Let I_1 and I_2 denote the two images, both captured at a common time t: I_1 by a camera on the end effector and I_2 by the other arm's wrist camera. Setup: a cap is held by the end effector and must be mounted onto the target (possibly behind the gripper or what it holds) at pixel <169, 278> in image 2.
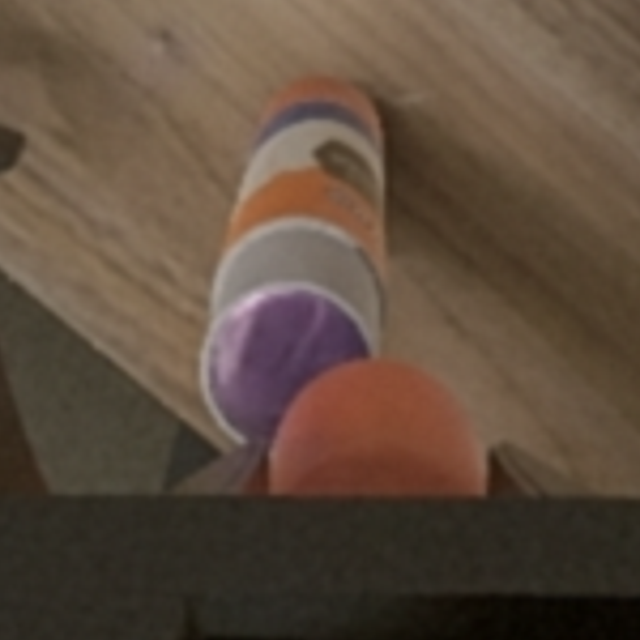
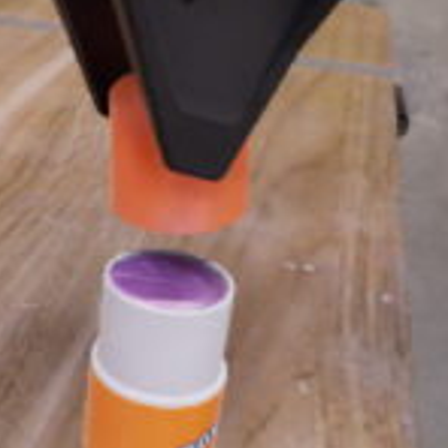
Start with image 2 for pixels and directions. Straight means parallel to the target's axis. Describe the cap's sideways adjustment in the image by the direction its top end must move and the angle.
Right, 6°
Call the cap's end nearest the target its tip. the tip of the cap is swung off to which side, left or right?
right
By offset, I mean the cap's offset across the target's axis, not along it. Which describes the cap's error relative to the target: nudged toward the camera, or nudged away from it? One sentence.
It's nudged away from the camera.
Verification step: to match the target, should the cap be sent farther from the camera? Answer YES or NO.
NO
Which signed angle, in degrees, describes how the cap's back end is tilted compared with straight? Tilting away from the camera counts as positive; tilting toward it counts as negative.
-3°
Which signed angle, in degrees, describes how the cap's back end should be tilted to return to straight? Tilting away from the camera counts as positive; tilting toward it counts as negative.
+3°
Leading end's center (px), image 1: [376, 467]
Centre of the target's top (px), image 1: [289, 371]
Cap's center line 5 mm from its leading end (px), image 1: [376, 487]
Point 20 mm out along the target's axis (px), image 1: [278, 458]
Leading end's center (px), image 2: [178, 201]
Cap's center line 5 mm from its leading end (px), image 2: [178, 179]
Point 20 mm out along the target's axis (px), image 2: [181, 183]
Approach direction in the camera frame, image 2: [-0.05, 0.92, 0.39]
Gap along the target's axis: 9.8 mm
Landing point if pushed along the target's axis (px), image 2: [172, 244]
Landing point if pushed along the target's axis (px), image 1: [376, 424]
